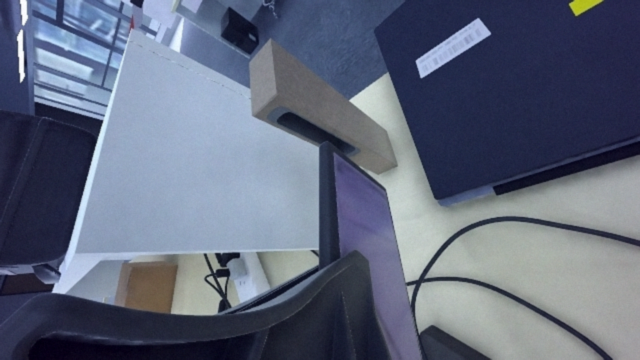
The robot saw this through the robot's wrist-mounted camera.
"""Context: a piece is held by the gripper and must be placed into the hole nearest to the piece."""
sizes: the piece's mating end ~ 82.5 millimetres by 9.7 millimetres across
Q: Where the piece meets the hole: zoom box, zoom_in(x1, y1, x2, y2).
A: zoom_in(240, 110, 460, 330)
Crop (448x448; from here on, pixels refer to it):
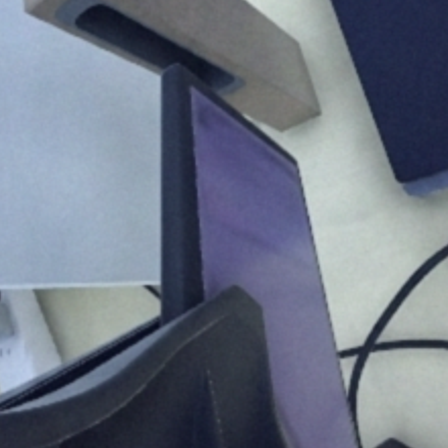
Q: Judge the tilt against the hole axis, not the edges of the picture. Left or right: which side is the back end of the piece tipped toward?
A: Left
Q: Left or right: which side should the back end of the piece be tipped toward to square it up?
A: Right
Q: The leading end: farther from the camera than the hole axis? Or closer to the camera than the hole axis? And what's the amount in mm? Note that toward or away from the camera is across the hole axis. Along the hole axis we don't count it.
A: 9 mm farther
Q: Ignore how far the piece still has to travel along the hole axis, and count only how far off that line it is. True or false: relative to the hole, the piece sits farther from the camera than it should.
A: True
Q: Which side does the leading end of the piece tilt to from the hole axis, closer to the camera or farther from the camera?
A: farther
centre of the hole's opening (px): [166, 55]
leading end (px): [236, 118]
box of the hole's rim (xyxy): [79, 4, 233, 91]
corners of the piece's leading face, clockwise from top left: [160, 69], [177, 58], [296, 156], [280, 163]
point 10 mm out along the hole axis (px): [170, 75]
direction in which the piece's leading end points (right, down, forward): [-0.01, -0.80, 0.60]
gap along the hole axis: 31 mm
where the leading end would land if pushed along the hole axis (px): [220, 54]
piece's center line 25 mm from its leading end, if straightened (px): [250, 176]
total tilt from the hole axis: 16°
